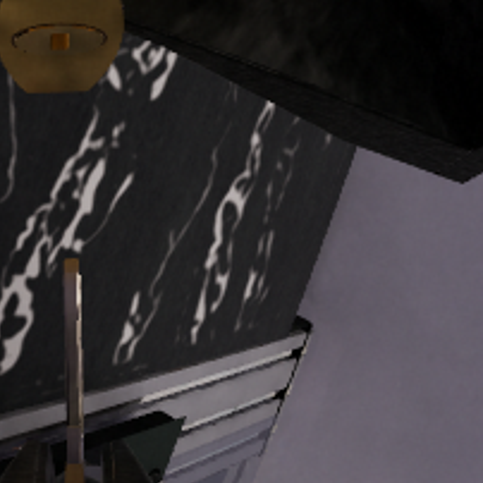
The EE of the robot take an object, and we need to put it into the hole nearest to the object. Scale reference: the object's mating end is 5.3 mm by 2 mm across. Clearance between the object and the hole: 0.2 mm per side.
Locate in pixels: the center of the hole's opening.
[59, 41]
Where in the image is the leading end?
[71, 258]
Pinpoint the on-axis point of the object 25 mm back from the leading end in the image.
[75, 458]
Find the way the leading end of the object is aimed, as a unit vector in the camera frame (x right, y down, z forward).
[-0.02, -1.00, 0.07]
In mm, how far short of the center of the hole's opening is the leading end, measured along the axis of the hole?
26 mm
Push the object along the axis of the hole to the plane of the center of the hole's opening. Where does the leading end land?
[64, 57]
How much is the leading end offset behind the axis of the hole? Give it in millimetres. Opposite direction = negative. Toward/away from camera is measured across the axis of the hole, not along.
7
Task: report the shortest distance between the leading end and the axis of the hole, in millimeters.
7 mm
